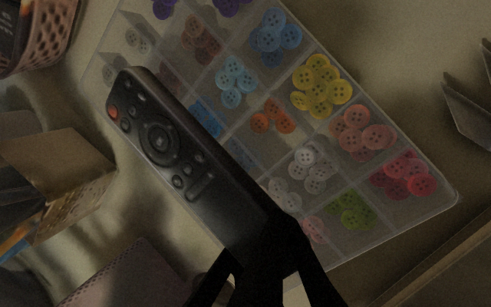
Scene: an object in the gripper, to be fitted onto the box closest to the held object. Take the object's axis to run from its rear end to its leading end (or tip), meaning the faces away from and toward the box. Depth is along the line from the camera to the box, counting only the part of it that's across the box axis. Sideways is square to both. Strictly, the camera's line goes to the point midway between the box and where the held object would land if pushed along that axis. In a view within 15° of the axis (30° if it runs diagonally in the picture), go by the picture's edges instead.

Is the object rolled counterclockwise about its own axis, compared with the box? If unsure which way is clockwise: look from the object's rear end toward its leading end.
yes
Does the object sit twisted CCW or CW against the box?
It sits twisted 2° CCW.
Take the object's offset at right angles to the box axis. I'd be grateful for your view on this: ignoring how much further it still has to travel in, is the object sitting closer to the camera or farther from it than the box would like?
farther
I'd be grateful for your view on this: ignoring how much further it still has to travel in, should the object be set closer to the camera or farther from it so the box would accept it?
closer
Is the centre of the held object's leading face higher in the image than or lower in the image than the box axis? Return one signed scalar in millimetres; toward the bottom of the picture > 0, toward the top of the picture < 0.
12.5
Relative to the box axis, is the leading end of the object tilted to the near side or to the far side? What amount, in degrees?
4 degrees to the near side
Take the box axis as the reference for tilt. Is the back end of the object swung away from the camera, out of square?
Yes
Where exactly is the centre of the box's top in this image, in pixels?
(228, 132)
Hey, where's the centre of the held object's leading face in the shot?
(209, 170)
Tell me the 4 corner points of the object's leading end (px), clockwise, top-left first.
(143, 61), (317, 245), (272, 272), (120, 107)
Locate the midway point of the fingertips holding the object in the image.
(259, 231)
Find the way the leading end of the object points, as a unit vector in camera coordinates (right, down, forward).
[0.42, -0.32, 0.85]
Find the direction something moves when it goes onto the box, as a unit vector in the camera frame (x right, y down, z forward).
[0.37, -0.30, 0.88]
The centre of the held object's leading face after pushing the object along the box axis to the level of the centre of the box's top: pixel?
(213, 167)
